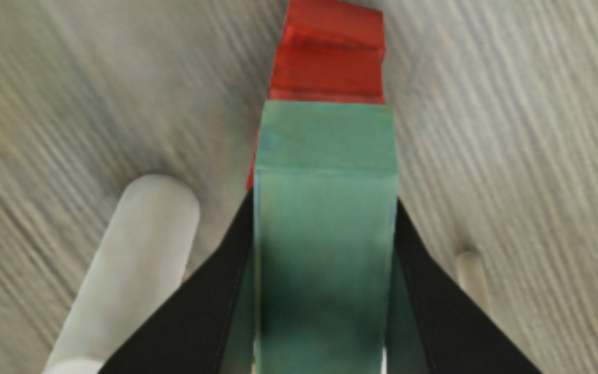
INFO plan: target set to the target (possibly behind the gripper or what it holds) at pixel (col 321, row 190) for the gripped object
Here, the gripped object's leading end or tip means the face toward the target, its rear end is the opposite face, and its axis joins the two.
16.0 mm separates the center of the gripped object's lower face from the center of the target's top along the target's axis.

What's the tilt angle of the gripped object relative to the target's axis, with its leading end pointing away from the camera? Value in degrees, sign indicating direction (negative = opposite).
-3
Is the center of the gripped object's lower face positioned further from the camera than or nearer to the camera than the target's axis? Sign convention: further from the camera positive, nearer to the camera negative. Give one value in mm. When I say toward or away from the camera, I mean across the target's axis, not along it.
-6
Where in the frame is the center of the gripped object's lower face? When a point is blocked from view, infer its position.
(324,206)
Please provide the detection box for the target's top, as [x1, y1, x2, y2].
[265, 87, 385, 284]
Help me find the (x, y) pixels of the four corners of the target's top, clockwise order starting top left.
(266,87), (385,93), (371,284), (265,277)
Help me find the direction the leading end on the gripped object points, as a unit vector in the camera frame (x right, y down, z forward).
[0.09, -0.47, 0.88]
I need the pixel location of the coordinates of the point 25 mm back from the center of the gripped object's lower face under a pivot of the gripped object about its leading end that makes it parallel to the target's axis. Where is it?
(321,269)
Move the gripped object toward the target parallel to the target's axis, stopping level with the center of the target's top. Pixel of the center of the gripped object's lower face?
(326,172)
